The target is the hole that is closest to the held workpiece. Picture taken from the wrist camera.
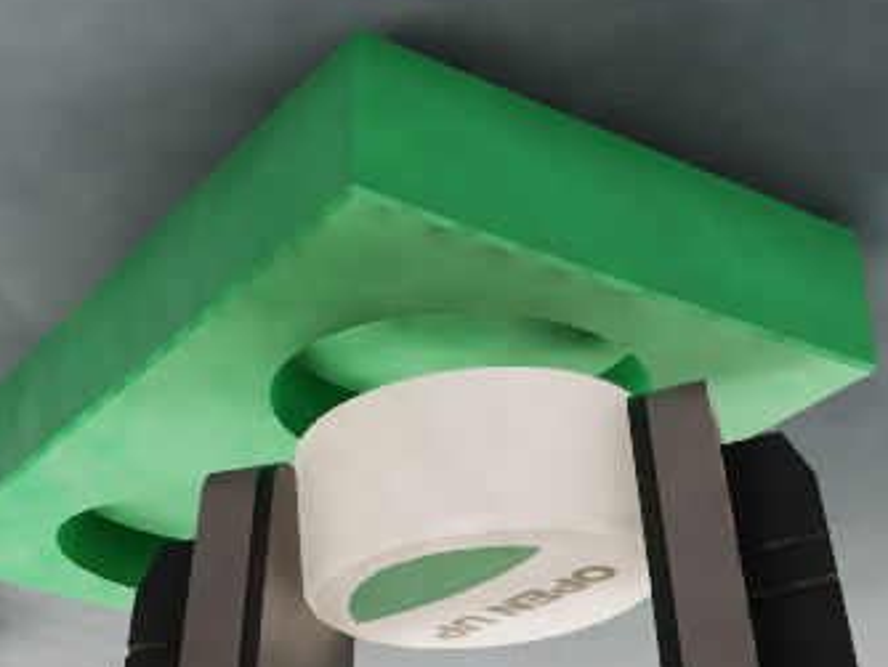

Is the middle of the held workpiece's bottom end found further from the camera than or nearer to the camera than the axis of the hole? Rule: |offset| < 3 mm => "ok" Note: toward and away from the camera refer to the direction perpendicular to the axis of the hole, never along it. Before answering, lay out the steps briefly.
Leading end at (474, 449), hole at (461, 403)
Gap along the axis ≈ 8.9 mm
Pushed straight in, it lands at (473, 360)
Its miss has a component of 42.7 px nearer to the camera
Scale that way ≈ 4.67 px/mm
Offset = 42.7 / 4.67 = 9.1 mm
So: Nearer
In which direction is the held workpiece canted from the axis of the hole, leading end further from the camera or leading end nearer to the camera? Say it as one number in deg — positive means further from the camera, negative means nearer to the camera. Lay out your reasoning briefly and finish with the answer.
If it were straight, the held workpiece would be seen about 66° from end-on
It's seen about 65° from end-on
Its back end leans 66 - 65 = 1° nearer to the camera, so its leading end points further from the camera
So: +1
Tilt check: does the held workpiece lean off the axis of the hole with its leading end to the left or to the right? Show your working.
Leading end at (474, 449)
10 mm back along its center line: (484, 552)
If it were straight, that would be at (475, 554)
The difference has a component of 9.3 px to the right
At about 11.74 px/mm, that's 9.3 / 11.74 = 0.8 mm
Its back end leans asin(0.8 / 10) = 5° that way, so its leading end points to the left
So: Left
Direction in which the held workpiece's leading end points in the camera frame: [-0.06, -0.73, 0.68]
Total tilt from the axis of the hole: 5°
